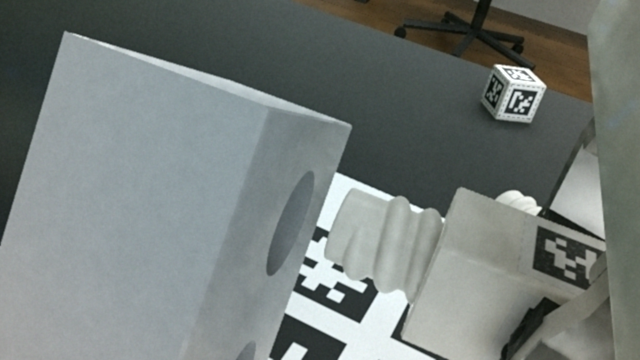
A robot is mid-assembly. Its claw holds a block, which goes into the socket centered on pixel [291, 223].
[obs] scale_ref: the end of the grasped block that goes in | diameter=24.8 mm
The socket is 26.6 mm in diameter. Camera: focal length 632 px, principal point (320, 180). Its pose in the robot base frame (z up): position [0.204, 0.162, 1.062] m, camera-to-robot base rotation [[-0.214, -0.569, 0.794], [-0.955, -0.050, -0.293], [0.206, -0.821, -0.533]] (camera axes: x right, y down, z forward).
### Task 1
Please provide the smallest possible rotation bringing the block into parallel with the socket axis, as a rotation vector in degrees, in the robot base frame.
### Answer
[-1, 1, -1]

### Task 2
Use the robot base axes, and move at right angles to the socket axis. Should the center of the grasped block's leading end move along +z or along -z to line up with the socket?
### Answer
+z

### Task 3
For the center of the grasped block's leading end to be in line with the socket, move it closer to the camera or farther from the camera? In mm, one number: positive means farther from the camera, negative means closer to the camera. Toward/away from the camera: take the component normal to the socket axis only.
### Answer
-17.3

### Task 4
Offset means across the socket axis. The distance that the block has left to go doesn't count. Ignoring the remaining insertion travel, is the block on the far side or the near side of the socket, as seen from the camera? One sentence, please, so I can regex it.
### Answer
It is on the far side.
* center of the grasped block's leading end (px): (338, 222)
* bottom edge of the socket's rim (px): (270, 276)
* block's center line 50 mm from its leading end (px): (524, 298)
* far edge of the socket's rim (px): (301, 226)
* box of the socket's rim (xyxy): [266, 170, 314, 276]
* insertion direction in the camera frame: [-0.91, -0.35, 0.19]
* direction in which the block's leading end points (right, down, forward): [-0.91, -0.36, 0.17]
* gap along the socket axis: 7.7 mm
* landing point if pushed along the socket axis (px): (311, 211)
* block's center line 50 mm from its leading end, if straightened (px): (526, 297)
